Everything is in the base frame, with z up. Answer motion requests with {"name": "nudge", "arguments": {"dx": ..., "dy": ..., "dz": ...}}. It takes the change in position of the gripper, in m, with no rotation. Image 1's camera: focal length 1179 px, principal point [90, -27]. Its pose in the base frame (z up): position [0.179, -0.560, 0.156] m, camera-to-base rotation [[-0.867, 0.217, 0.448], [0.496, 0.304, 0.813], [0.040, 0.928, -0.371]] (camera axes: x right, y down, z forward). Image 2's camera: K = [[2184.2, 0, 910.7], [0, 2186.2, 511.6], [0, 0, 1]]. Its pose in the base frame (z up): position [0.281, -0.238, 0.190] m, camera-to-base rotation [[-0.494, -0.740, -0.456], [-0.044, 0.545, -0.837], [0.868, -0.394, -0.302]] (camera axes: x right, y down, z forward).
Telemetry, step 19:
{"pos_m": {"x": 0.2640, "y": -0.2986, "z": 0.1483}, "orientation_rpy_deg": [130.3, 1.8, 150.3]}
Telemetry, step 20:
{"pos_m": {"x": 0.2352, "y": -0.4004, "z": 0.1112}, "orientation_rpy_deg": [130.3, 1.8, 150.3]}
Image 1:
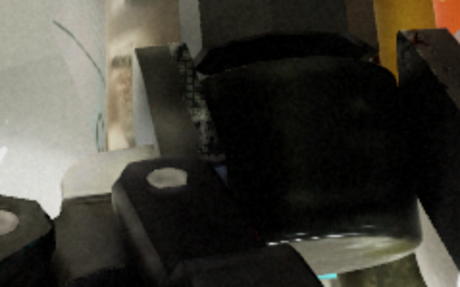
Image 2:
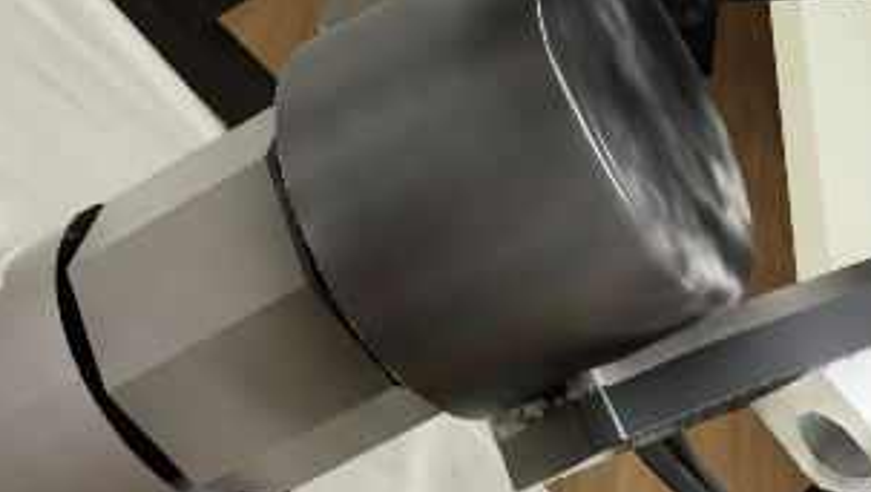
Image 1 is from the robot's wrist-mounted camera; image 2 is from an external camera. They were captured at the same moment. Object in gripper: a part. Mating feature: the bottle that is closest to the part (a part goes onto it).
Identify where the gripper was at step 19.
{"x": 0.2640, "y": -0.2986, "z": 0.1483}
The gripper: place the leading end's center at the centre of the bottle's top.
{"name": "nudge", "arguments": {"dx": -0.0013, "dy": -0.0034, "dz": -0.0040}}
